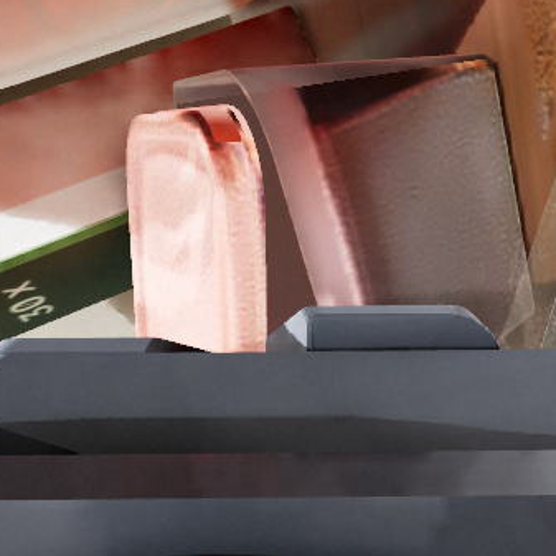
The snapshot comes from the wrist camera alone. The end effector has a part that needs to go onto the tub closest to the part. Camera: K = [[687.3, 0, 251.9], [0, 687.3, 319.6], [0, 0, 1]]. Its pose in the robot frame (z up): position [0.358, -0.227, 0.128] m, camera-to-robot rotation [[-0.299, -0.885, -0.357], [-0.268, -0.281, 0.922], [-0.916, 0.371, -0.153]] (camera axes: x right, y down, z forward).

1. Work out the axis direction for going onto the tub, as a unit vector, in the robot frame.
[0.00, 0.00, -1.00]

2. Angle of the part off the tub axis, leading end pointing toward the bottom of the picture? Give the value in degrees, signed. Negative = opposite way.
+16

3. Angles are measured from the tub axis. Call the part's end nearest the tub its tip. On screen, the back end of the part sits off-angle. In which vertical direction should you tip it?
Down

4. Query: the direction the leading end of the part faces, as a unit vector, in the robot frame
[-0.30, 0.08, -0.95]

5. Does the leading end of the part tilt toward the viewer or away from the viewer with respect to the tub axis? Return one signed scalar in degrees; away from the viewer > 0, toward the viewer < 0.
+10

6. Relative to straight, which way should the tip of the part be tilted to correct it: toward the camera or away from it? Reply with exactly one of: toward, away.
toward

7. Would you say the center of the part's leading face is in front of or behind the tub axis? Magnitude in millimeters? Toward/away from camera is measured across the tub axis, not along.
Can't tell exactly from this view: somewhere between 1 mm in front and 10 mm behind. A closer look or another angle would help.

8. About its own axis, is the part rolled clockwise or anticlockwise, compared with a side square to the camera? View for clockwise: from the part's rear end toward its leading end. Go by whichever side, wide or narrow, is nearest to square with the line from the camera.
Clockwise

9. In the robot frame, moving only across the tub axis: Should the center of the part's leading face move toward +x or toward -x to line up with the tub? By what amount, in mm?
9 mm +x

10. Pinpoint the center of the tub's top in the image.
[253, 253]

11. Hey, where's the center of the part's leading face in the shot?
[197, 302]

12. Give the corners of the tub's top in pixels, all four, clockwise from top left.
[164, 82], [247, 61], [373, 487], [255, 349]

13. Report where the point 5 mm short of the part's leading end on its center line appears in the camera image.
[180, 304]

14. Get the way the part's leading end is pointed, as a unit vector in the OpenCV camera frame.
[0.94, -0.10, 0.32]

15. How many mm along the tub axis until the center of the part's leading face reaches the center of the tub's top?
19 mm

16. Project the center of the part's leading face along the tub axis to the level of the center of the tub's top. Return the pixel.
[258, 278]

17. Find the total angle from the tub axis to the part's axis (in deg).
18
